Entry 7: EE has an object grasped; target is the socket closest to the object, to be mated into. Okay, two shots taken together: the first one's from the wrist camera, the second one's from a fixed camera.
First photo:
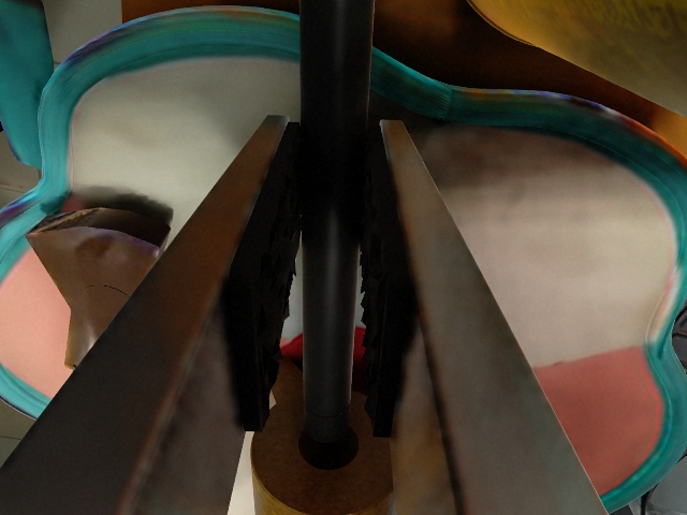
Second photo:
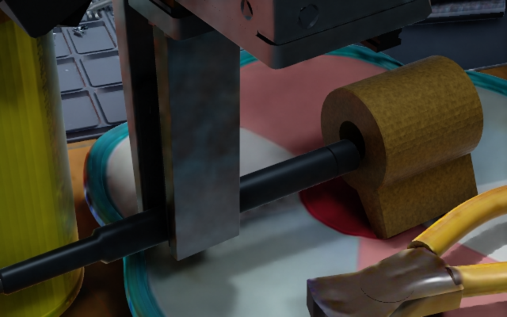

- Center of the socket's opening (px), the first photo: (328,443)
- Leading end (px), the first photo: (326,425)
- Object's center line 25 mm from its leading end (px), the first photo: (328,353)
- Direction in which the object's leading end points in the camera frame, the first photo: [-0.04, 0.84, 0.54]
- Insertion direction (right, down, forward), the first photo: [-0.05, 0.85, 0.52]
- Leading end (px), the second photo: (350,154)
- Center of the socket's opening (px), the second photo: (352,141)
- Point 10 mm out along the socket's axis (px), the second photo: (329,150)
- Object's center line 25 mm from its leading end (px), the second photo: (292,175)
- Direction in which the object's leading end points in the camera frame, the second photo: [0.83, -0.29, 0.47]
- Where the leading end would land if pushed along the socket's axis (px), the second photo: (353,153)
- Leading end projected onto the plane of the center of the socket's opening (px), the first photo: (326,427)
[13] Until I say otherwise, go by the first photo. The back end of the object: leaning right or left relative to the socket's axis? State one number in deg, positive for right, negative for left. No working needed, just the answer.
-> -1
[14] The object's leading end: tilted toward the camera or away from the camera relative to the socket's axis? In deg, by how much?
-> 1° away
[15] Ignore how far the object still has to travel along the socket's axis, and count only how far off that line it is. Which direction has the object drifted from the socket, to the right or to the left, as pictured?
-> It has drifted to the left.
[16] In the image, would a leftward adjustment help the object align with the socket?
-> No
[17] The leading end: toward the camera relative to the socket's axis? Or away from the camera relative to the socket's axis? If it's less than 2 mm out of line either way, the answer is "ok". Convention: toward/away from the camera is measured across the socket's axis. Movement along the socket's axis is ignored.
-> Away
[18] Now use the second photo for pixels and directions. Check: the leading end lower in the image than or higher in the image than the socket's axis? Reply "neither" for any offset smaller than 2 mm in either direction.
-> Lower
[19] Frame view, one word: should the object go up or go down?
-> up
